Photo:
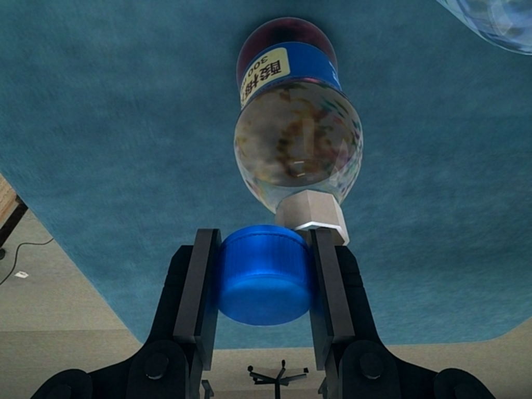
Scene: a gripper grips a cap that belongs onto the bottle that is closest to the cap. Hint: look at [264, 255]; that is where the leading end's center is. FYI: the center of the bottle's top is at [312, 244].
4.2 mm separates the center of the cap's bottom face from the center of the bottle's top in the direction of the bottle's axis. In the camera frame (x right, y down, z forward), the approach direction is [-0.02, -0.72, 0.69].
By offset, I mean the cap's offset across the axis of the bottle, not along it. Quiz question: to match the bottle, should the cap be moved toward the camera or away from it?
Away from it
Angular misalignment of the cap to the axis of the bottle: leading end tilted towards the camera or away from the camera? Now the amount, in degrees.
away, 5°
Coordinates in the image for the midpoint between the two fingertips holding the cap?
[263, 260]
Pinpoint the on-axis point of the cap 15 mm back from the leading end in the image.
[264, 295]
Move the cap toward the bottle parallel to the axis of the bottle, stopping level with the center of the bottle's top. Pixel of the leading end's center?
[263, 245]
